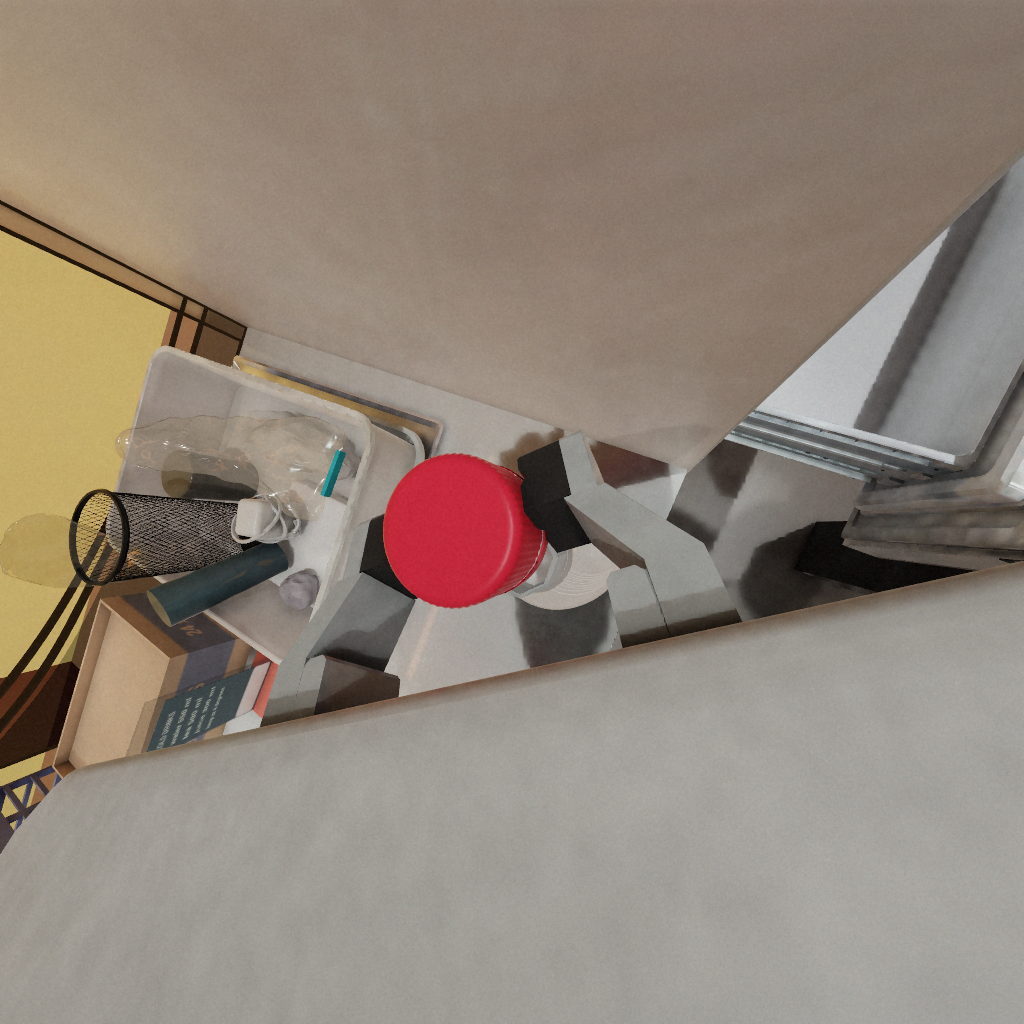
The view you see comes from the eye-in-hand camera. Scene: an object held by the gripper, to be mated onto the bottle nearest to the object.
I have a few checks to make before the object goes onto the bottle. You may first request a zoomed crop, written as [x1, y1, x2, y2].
[390, 410, 600, 620]
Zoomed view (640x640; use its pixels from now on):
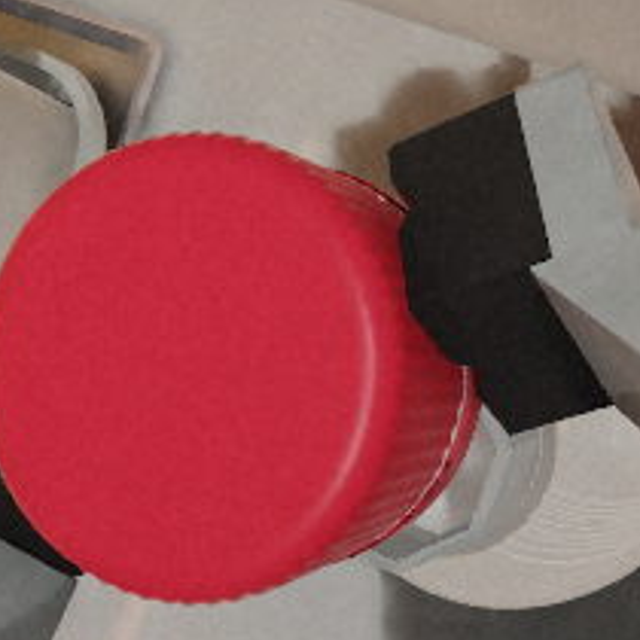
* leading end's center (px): (295, 364)
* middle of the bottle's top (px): (391, 451)
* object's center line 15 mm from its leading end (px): (213, 365)
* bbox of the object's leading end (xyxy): [125, 172, 486, 560]
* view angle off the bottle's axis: 18°
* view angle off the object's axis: 22°
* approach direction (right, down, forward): [0.32, 0.03, 0.95]
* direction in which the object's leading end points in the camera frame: [0.31, 0.04, 0.95]
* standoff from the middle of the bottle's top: 0.030 m
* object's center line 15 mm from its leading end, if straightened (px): (211, 367)
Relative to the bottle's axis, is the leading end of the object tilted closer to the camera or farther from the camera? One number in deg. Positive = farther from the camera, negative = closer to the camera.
1
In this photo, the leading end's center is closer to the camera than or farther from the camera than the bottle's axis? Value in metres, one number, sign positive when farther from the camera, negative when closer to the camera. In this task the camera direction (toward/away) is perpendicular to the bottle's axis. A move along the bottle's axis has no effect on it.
-0.003
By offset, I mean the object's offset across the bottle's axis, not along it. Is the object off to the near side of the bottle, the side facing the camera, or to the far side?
near
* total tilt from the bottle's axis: 1°
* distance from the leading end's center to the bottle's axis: 0.010 m
